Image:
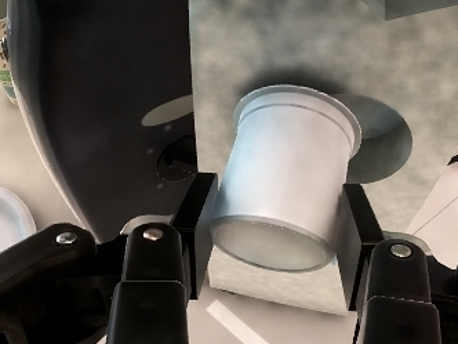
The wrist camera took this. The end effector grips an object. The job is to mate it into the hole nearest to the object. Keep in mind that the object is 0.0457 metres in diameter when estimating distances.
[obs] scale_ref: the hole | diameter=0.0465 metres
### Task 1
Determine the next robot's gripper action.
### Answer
Tilt the object's rear end 5.8° closer to the camera, pivoting on its leading end. Shift the object 1.9 cm right and 0.4 cm farther from the camera. Then slide it straight in.
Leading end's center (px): (296, 129)
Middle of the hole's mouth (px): (348, 143)
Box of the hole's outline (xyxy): [284, 93, 412, 184]
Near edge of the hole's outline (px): (359, 94)
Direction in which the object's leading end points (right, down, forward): [0.20, -0.77, 0.61]
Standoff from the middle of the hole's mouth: 0.2 cm
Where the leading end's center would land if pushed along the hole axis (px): (297, 126)
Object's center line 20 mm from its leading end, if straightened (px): (286, 173)
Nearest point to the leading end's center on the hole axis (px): (347, 147)
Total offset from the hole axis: 1.9 cm
